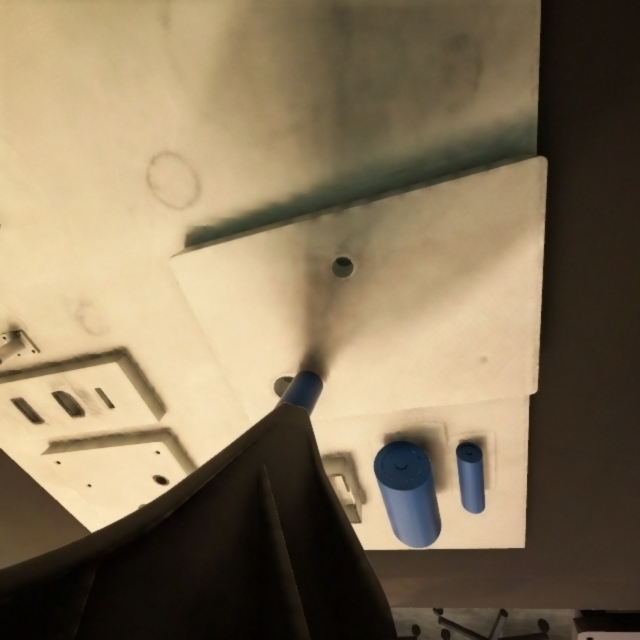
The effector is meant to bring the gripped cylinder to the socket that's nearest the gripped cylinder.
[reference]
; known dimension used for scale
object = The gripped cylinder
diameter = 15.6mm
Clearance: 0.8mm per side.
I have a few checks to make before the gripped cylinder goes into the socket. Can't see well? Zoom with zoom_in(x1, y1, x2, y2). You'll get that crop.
zoom_in(240, 290, 360, 410)
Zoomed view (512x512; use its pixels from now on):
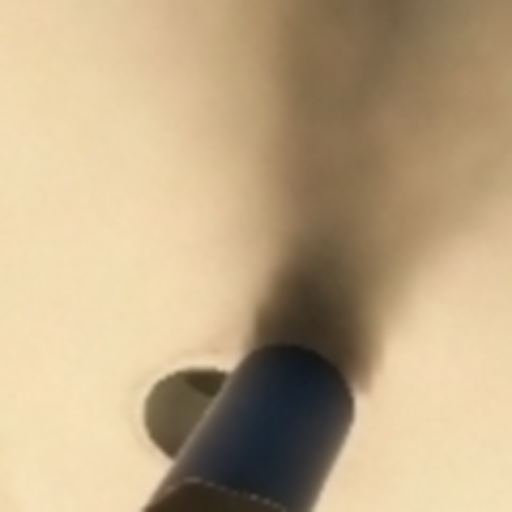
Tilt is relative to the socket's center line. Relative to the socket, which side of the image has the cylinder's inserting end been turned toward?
Right
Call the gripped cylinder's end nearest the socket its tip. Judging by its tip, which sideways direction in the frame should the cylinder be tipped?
Left
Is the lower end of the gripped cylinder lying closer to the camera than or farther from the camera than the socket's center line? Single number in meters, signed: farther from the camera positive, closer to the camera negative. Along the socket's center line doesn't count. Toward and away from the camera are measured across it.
-0.0102
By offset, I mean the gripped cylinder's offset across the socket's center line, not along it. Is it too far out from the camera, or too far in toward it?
Too far in toward the camera, 10.2 mm.
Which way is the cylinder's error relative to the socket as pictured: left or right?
Right
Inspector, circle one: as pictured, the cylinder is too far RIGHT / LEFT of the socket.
Right
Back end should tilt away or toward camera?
away
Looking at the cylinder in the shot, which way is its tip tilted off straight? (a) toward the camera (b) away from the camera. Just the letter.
b
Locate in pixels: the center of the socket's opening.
(210, 423)
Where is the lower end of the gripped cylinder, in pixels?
(292, 399)
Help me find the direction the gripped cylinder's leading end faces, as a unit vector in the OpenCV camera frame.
[0.27, -0.35, 0.90]
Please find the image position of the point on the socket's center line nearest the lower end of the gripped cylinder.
(205, 442)
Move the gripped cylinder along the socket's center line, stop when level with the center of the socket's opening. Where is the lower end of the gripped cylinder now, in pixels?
(297, 380)
